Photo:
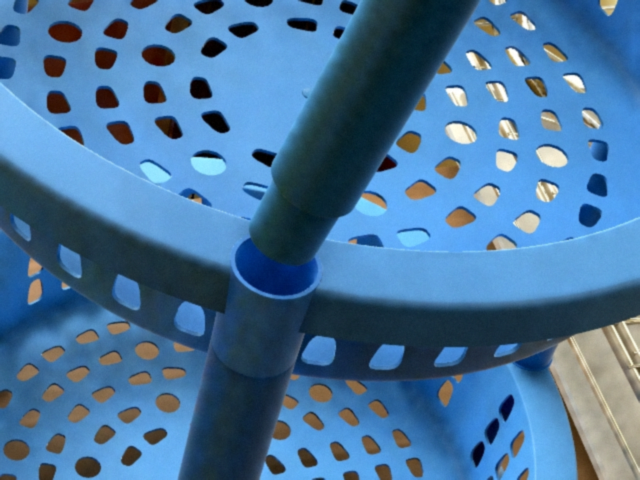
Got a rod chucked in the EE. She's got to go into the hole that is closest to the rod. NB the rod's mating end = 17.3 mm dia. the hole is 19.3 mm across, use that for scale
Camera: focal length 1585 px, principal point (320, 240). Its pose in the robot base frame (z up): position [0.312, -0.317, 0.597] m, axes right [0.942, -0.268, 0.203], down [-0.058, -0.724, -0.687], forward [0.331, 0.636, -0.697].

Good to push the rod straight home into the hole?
Not yet. Tilt the rod's top 11.7° to the left and 5.5° nearer to the camera, pivoting on its bottom. Then guide it straight in.
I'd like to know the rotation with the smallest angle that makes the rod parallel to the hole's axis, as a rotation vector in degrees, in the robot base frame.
[0, -13, 0]
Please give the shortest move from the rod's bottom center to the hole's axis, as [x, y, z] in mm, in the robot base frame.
[0.2, -0.4, 0.0]
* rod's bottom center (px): (281, 239)
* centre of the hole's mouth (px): (276, 264)
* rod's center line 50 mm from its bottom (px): (373, 80)
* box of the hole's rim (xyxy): [236, 234, 316, 294]
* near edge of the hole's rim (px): (268, 293)
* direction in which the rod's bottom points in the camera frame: [-0.41, 0.68, 0.61]
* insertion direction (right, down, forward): [-0.20, 0.69, 0.70]
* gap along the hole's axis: 7.9 mm
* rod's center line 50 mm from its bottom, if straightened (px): (325, 76)
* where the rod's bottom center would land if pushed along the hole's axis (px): (275, 262)
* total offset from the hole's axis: 0.5 mm
